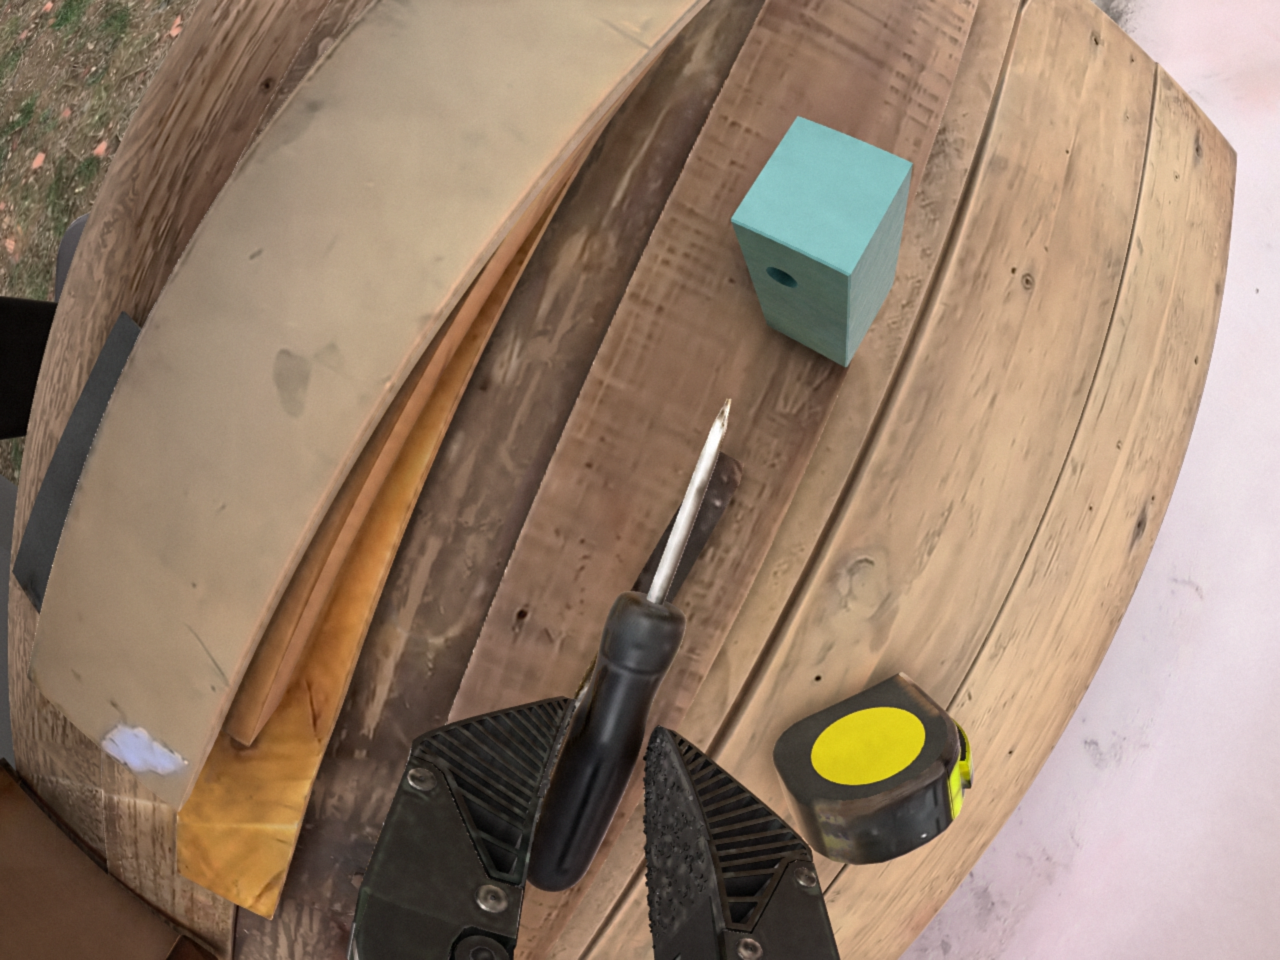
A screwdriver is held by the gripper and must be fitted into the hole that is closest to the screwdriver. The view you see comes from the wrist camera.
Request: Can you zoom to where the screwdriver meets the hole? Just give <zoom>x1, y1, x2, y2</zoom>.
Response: <zoom>630, 190, 950, 510</zoom>
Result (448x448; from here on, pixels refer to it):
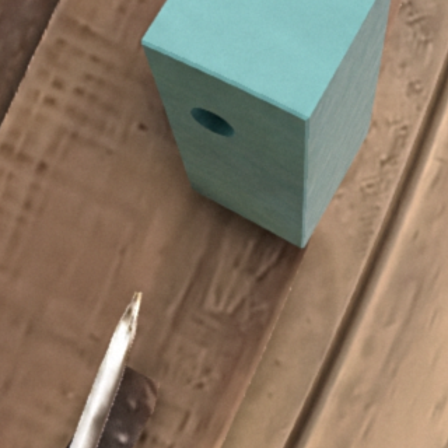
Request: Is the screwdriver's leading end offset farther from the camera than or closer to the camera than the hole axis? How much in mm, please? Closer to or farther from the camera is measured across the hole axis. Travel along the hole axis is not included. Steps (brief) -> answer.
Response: Leading end at (139, 292), hole at (212, 122)
Gap along the axis ≈ 34.0 mm
Pushed straight in, it lands at (235, 131)
Its miss has a component of 4.0 px closer to the camera
Scale that way ≈ 1.74 px/mm
Offset = 4.0 / 1.74 = 2.3 mm
=> 2.3 mm closer
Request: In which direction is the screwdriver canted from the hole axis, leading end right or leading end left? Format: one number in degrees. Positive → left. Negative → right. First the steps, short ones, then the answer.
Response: Leading end at (139, 292)
20 mm back along its center line: (99, 400)
If it were straight, that would be at (79, 391)
The difference has a component of 22.3 px right
At about 5.82 px/mm, that's 22.3 / 5.82 = 3.8 mm
Its back end leans asin(3.8 / 20) = 11° that way, so its leading end points left
=> 11
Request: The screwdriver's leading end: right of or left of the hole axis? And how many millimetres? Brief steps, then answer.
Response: Leading end at (139, 292), hole at (212, 122)
Gap along the axis ≈ 34.0 mm
Pushed straight in, it lands at (235, 131)
Its miss has a component of 24.9 px right
Scale that way ≈ 5.6 px/mm
Offset = 24.9 / 5.6 = 4.4 mm
=> 4.4 mm right
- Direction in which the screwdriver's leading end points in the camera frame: [0.35, -0.94, -0.01]
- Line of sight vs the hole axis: 72°
